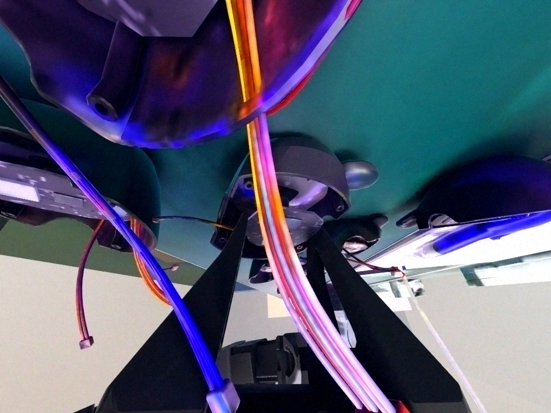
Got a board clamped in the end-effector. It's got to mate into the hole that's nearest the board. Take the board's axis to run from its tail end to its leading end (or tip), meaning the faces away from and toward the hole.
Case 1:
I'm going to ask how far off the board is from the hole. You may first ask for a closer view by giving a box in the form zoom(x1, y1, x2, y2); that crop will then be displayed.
zoom(220, 140, 320, 240)
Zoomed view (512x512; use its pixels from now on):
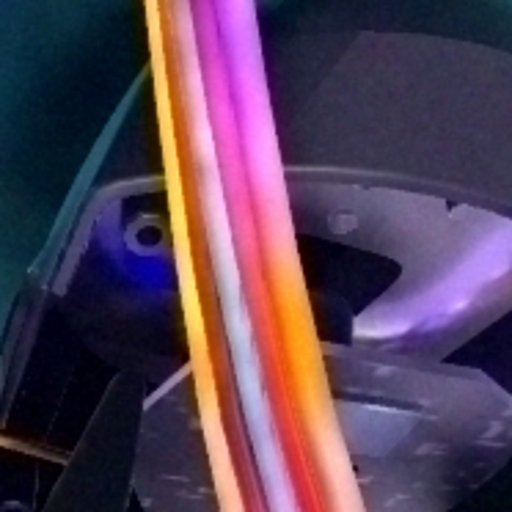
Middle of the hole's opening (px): (308, 287)
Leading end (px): (309, 306)
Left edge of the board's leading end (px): (265, 306)
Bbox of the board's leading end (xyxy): [266, 282, 353, 328]
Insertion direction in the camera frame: [-0.07, -0.87, 0.49]
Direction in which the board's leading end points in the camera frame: [0.06, -0.87, 0.49]
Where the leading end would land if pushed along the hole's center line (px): (307, 286)
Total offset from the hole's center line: 0 mm
